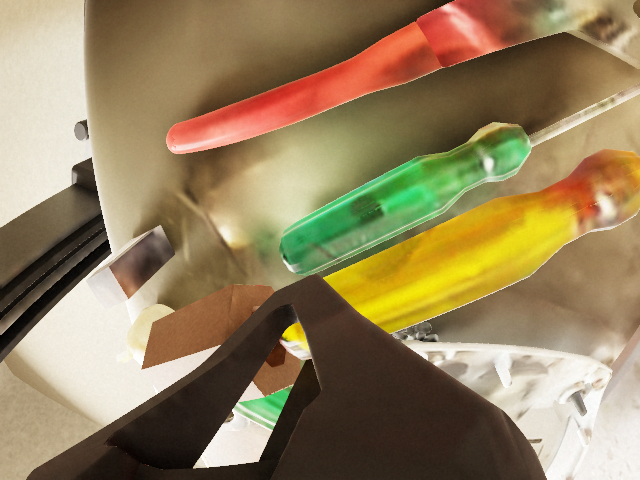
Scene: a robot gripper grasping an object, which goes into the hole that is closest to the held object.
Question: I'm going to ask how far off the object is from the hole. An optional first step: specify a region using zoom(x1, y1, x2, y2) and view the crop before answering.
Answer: zoom(170, 130, 520, 480)
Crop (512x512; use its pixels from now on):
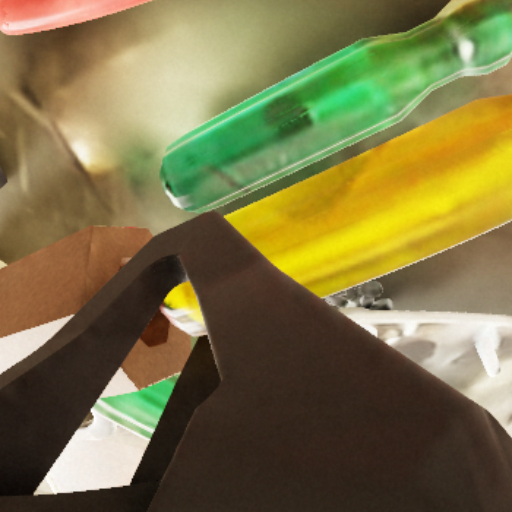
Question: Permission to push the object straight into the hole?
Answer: No. Shift the object 6 mm farther from the camera. Then push it straight in.
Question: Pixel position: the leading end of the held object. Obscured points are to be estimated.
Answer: (169,295)
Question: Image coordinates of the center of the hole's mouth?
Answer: (144,301)
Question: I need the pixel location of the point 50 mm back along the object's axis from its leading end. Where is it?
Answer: (404,204)
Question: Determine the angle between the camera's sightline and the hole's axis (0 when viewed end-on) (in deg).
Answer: 55°
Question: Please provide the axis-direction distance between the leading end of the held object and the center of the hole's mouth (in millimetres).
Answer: 11 mm
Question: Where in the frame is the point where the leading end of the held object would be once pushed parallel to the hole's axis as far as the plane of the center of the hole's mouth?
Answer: (130,308)
